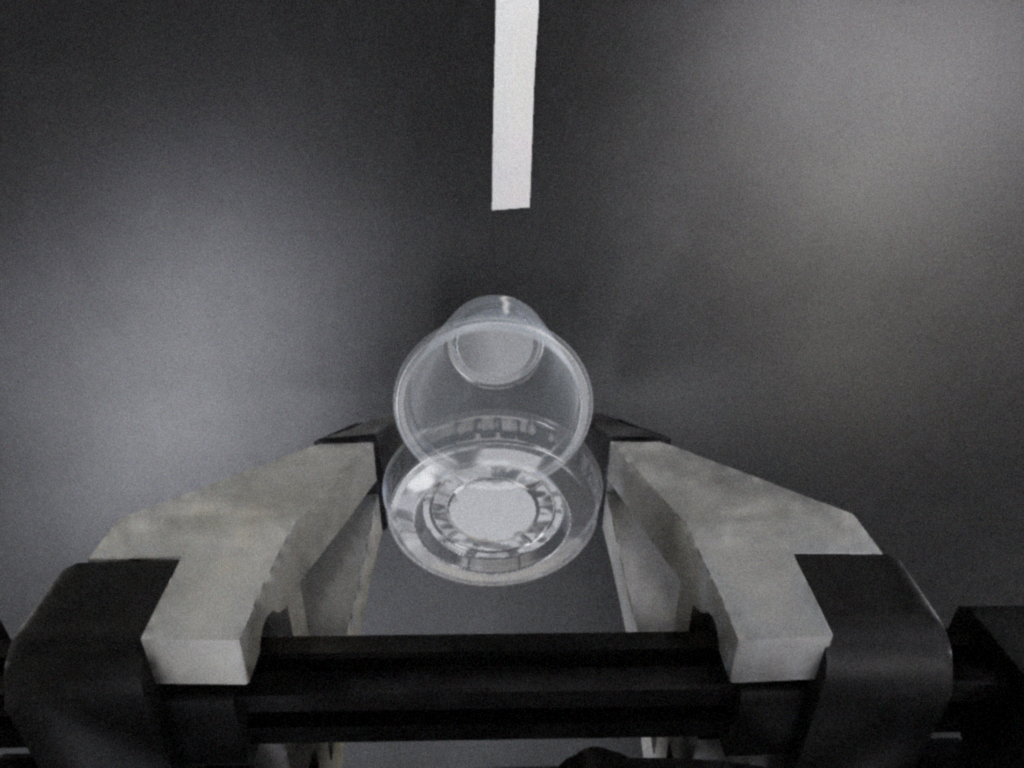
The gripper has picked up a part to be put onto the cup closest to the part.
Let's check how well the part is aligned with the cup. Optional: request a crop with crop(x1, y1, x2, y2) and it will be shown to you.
crop(310, 210, 770, 670)
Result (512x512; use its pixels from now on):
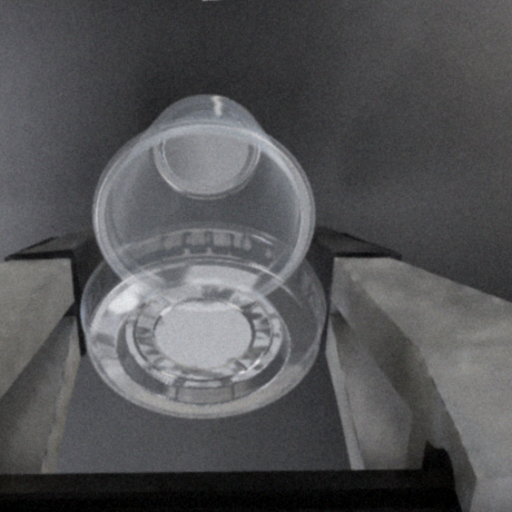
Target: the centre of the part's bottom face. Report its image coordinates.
[203, 317]
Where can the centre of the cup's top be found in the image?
[203, 223]
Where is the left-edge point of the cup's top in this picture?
[90, 220]
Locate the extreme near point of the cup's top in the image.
[206, 118]
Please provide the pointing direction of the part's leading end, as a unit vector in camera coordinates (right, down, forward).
[-0.02, -0.59, 0.81]
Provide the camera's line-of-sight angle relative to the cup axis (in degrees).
30°
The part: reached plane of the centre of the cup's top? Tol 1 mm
No
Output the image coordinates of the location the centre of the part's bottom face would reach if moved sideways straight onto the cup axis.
[203, 250]
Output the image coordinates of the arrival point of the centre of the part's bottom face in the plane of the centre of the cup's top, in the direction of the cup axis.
[204, 288]
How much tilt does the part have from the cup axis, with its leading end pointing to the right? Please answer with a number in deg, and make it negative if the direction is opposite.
-1
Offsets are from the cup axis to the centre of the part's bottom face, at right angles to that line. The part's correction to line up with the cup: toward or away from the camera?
Toward
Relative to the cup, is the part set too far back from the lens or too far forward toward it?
Too far back from the lens, 15.2 mm.
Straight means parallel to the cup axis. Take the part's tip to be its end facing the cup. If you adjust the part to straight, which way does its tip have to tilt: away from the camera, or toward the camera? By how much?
Away from the camera, 8 degrees
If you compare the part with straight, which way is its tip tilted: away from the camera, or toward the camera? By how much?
Toward the camera, 8 degrees
